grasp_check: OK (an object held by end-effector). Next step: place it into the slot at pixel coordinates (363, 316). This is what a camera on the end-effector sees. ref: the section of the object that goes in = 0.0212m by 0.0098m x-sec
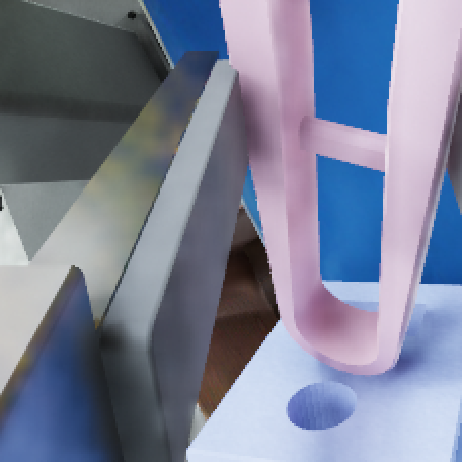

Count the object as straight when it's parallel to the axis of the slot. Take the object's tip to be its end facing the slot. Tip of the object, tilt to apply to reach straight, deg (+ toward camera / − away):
28.0°

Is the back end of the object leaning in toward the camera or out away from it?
toward

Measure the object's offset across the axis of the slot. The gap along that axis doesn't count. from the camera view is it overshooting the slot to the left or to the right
to the left

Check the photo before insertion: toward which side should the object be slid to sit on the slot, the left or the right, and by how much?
The right, 3.7 mm

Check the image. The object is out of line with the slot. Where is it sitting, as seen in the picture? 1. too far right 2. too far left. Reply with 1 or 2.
2

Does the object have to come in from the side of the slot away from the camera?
No

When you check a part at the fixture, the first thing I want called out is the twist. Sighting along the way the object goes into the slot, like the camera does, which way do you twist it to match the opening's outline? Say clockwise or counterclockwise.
counterclockwise

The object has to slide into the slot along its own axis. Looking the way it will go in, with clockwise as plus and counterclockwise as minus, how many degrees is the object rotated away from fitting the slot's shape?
+5.4°

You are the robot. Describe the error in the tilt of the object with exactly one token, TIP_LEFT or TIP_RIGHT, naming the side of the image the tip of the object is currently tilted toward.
TIP_LEFT

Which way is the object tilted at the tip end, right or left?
Left

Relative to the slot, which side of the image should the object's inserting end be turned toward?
Right

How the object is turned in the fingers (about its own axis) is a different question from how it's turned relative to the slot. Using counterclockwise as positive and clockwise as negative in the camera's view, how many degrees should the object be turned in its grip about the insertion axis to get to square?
+22.0°

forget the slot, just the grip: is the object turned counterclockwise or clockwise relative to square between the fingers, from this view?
clockwise
